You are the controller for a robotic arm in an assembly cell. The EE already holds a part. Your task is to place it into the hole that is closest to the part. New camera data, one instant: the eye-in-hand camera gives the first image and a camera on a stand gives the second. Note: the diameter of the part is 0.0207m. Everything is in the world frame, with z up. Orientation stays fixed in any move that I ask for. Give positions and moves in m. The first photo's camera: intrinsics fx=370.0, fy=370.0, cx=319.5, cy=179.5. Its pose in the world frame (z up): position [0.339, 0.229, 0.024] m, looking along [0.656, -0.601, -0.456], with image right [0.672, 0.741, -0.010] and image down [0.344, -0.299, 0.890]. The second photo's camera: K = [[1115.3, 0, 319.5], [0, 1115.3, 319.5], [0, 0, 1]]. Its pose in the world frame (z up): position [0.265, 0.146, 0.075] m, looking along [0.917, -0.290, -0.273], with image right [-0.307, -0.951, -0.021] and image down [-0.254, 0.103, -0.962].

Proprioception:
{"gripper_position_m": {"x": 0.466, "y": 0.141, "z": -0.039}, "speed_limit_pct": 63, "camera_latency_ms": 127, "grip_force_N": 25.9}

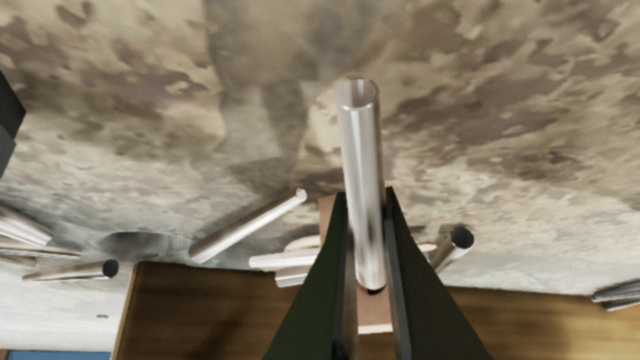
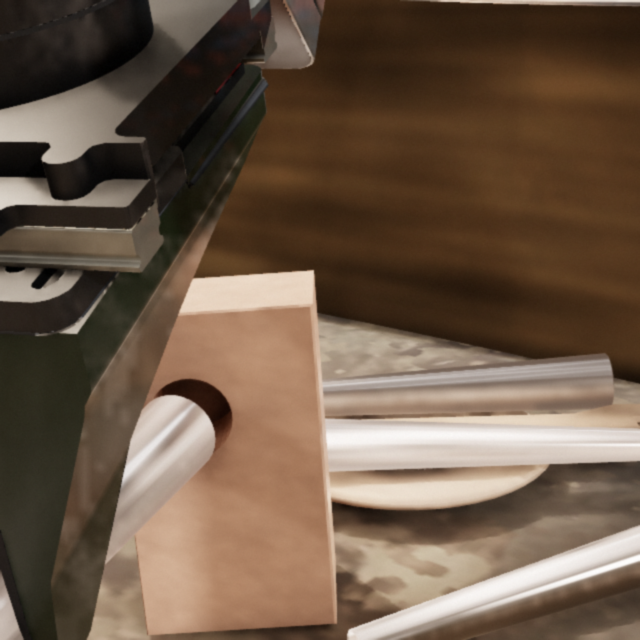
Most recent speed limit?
63%
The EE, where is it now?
{"x": 0.466, "y": 0.141, "z": -0.039}
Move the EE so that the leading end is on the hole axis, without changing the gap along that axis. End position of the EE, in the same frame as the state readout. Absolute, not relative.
{"x": 0.465, "y": 0.138, "z": -0.037}
